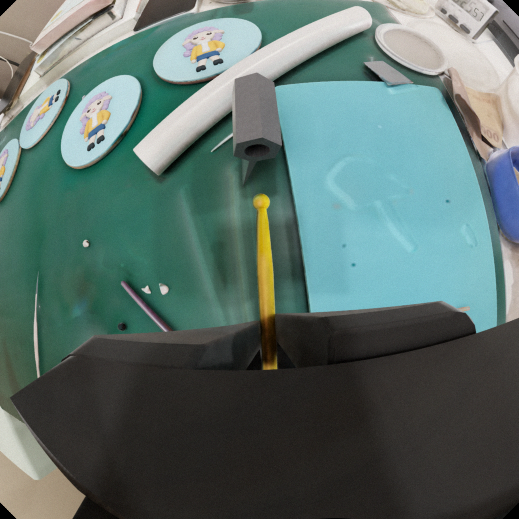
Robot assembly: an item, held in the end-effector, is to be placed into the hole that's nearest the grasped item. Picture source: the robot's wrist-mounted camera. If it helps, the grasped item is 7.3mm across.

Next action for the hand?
Tilt the item's tail end 3° towards the camera, pivoting on its leading end. Shift the item 1.6 mm towards the camera. Then guide it straight in.
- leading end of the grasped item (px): [260, 193]
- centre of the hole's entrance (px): [257, 150]
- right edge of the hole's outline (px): [270, 150]
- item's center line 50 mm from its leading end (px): [267, 316]
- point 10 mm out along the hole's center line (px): [258, 171]
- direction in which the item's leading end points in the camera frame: [-0.06, -1.00, 0.03]
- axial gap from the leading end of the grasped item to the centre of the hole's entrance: 19.6 mm
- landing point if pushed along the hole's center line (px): [257, 152]
